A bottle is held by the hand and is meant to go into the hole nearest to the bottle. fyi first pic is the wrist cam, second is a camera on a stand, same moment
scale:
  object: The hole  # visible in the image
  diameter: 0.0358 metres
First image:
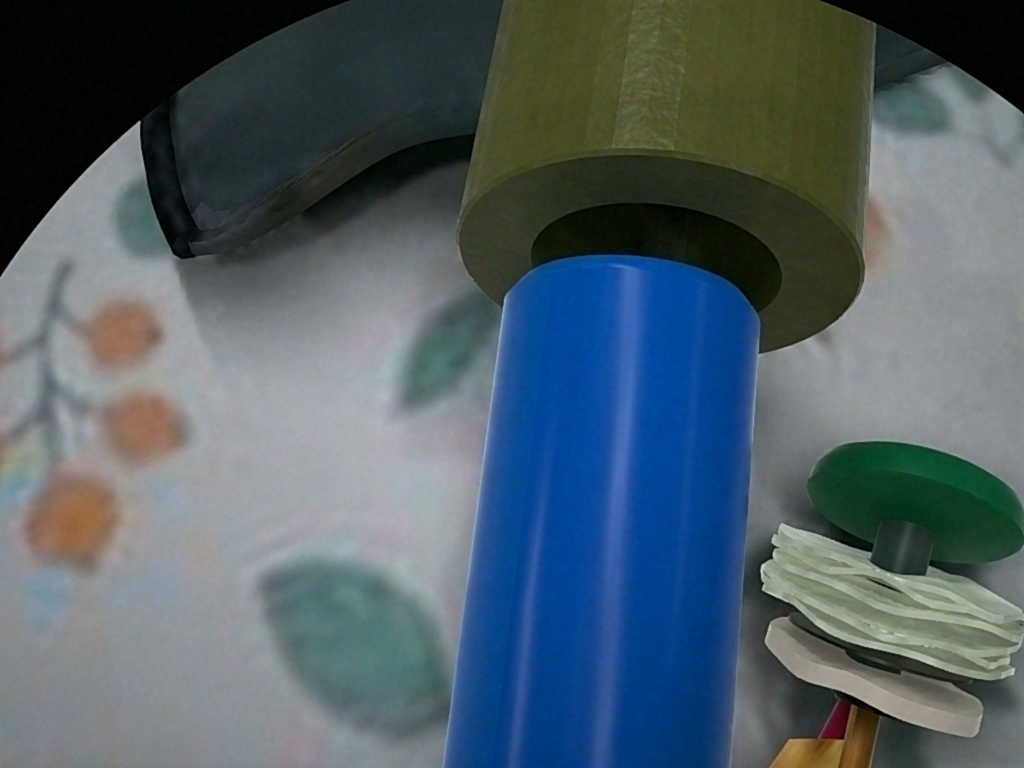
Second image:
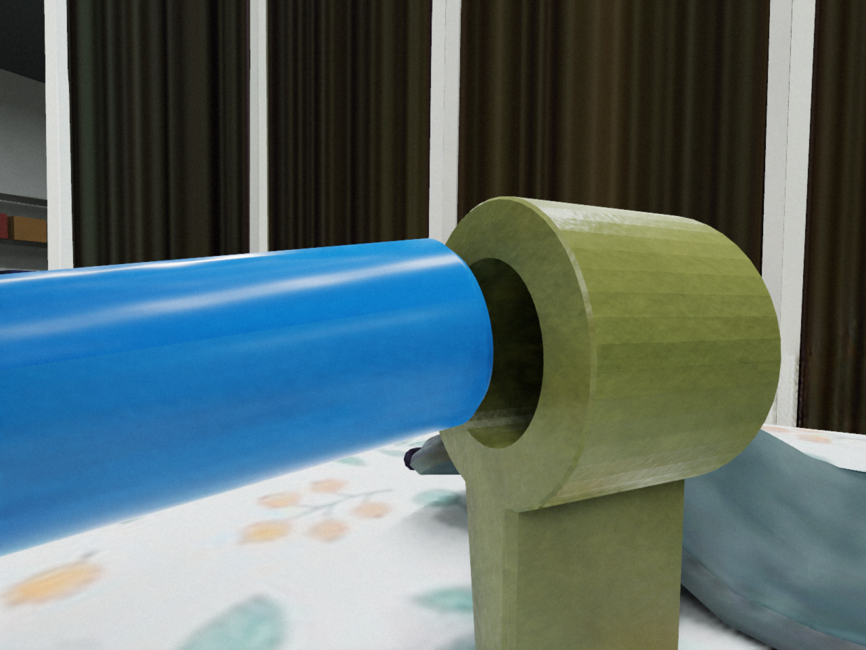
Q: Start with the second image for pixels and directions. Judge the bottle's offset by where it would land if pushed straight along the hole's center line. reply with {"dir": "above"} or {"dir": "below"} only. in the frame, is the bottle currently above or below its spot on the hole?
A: {"dir": "above"}
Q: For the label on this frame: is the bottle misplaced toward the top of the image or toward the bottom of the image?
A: Top
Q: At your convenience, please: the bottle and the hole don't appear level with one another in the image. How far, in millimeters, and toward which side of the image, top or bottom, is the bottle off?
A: Toward the top, 4.3 mm
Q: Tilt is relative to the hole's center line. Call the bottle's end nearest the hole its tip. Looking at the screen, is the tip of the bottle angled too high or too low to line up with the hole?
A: Too high
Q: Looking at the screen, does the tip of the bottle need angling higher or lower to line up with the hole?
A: Lower
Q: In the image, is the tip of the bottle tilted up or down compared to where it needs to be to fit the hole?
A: up
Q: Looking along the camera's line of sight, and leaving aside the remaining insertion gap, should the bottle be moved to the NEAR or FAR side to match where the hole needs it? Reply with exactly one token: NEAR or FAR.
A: NEAR
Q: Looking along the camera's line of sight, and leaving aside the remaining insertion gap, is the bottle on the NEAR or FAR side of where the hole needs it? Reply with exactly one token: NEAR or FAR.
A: FAR
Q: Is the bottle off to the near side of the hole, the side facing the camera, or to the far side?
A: far
